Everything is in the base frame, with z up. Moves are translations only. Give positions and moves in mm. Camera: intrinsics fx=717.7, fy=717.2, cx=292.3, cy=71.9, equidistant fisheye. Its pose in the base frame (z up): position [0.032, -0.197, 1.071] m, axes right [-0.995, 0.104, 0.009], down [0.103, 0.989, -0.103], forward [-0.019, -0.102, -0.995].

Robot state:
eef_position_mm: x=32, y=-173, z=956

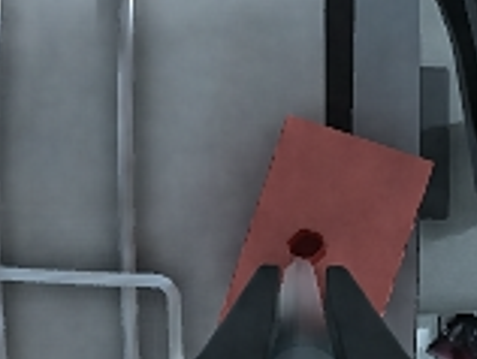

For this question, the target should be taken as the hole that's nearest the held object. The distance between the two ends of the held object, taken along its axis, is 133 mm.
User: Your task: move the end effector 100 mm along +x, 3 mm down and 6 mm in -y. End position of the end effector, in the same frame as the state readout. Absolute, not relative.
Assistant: x=132, y=-179, z=953
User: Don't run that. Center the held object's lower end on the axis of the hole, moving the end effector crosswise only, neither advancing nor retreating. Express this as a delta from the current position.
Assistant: x=-3, y=-6, z=0
